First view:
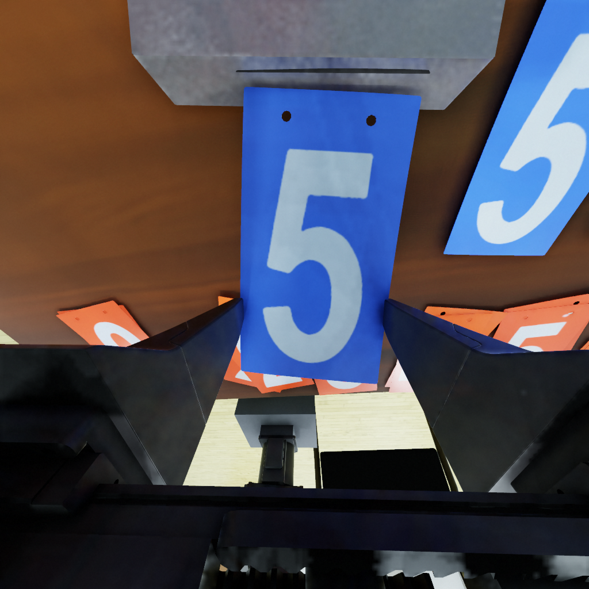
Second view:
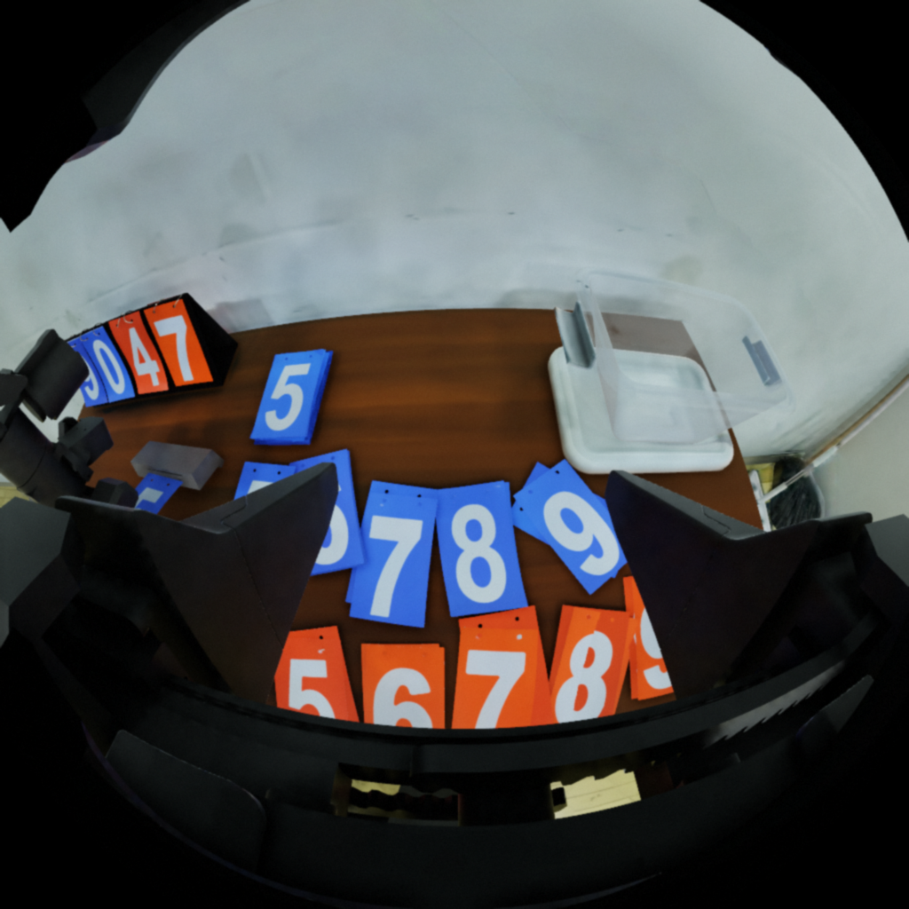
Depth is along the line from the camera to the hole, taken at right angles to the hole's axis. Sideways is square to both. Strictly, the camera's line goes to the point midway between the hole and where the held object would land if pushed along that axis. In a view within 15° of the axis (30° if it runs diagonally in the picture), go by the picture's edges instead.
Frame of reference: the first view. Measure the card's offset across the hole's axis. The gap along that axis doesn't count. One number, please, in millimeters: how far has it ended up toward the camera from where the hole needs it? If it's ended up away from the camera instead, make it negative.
-6 mm
